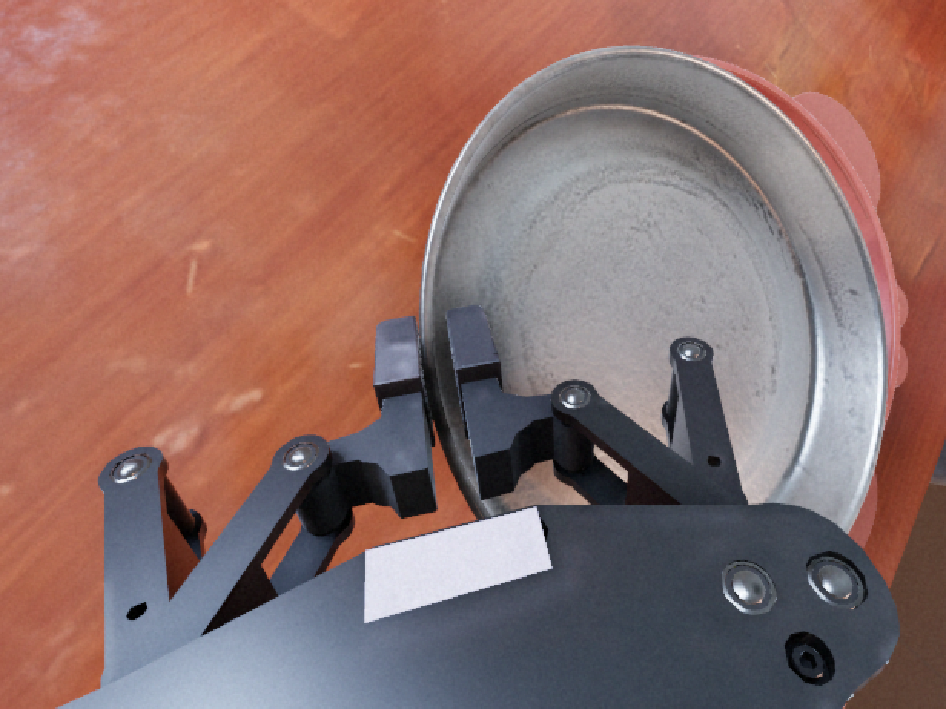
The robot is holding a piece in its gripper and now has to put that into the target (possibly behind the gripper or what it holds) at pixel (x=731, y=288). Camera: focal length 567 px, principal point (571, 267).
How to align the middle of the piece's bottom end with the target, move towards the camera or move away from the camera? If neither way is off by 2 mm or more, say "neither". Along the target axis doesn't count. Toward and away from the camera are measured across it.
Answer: Away
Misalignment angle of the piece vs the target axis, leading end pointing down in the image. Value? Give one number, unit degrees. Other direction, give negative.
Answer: +1
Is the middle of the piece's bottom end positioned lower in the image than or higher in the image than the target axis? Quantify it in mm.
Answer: 7.3 mm lower
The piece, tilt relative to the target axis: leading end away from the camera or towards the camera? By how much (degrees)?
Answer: 4° towards
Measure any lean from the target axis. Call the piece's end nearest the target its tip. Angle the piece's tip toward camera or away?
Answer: away
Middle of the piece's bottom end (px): (656, 325)
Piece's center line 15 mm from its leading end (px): (693, 319)
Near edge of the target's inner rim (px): (506, 321)
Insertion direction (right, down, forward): [-0.43, 0.16, 0.89]
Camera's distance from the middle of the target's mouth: 18.5 cm
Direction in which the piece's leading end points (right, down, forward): [-0.48, 0.18, 0.86]
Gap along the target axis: 6.6 mm
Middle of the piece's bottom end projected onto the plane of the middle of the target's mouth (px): (643, 326)
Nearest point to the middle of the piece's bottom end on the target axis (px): (746, 285)
